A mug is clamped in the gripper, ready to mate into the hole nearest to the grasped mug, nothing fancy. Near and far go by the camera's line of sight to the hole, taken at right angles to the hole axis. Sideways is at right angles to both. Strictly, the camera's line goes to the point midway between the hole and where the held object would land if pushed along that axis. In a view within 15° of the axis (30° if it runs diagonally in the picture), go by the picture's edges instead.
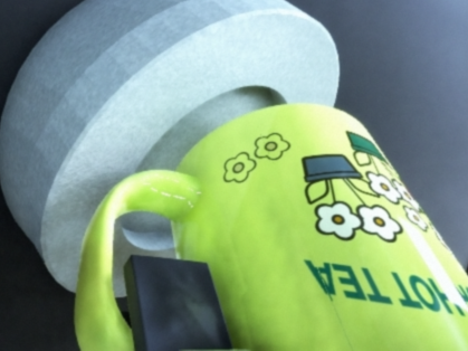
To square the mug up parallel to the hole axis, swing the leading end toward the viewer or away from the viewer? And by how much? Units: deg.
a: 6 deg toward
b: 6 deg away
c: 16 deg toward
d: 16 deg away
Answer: c
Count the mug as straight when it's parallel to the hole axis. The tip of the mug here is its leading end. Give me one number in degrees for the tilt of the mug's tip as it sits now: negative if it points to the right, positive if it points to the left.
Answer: -20°
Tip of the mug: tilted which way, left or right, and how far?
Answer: 20° to the right
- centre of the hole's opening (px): x=212, y=174
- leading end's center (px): x=271, y=184
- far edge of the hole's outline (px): x=244, y=203
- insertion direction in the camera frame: [-0.58, -0.59, 0.56]
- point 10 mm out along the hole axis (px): x=227, y=189
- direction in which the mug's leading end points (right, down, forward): [-0.18, -0.67, 0.72]
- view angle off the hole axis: 61 deg
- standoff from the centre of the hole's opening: 21.3 mm
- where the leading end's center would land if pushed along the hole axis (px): x=237, y=151
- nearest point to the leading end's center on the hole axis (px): x=244, y=208
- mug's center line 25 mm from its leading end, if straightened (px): x=316, y=228
